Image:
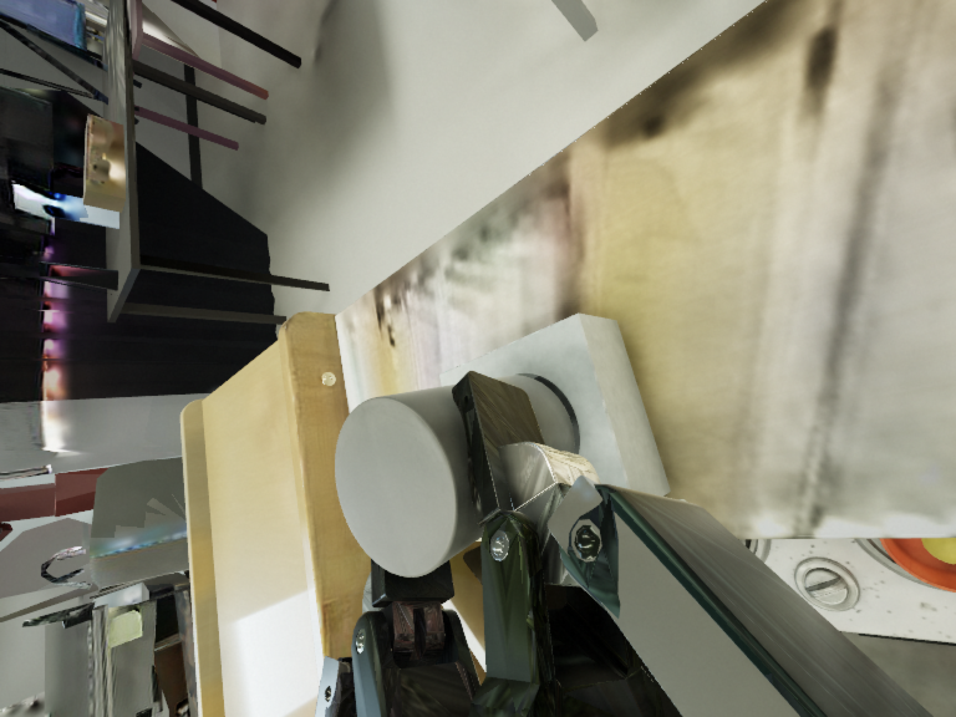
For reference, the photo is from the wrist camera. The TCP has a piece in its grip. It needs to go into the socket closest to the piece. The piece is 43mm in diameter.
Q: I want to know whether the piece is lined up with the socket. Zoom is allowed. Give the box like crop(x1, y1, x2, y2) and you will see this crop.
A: crop(290, 210, 650, 570)
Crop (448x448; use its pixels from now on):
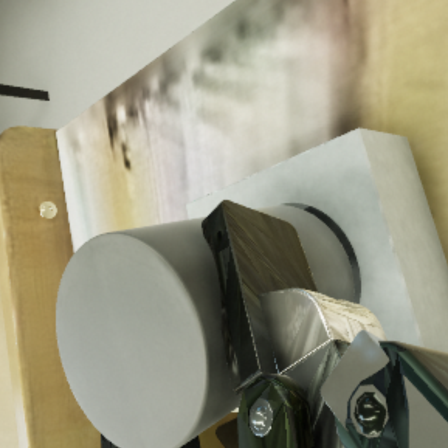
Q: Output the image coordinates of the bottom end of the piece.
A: (284, 278)
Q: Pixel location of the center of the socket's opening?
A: (293, 277)
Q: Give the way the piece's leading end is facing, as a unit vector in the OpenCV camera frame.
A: [0.59, -0.05, 0.80]
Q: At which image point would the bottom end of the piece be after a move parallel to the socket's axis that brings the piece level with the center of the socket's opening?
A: (292, 277)
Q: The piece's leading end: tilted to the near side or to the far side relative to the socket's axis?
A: far side
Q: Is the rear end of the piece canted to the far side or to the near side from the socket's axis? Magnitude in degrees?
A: near side, 4°
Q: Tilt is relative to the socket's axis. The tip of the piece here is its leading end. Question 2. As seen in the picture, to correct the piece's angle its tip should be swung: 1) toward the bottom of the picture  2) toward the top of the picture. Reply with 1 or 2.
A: 1
